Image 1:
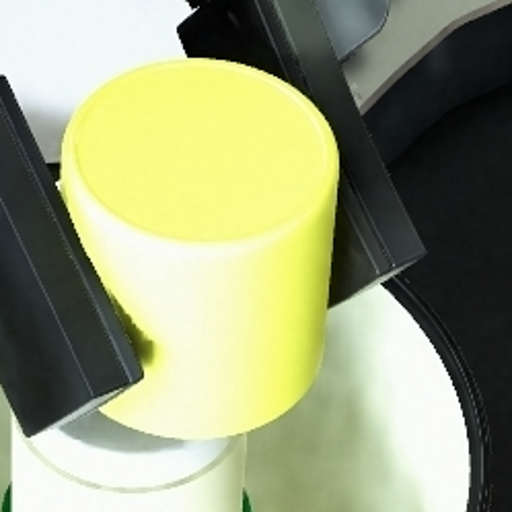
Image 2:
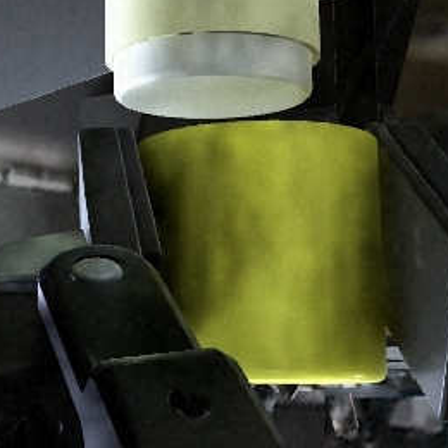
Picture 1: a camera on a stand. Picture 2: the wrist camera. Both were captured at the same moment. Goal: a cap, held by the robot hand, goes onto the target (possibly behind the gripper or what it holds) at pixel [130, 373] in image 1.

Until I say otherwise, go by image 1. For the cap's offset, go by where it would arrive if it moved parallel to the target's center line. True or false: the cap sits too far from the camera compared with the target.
True
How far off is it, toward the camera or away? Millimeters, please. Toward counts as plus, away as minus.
-0.8 mm
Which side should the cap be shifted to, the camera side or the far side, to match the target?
The camera side, 0.8 mm.
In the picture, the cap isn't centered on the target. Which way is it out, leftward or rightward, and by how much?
Rightward, 6.5 mm
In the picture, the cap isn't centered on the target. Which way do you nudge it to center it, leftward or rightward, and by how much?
Leftward, 6.5 mm
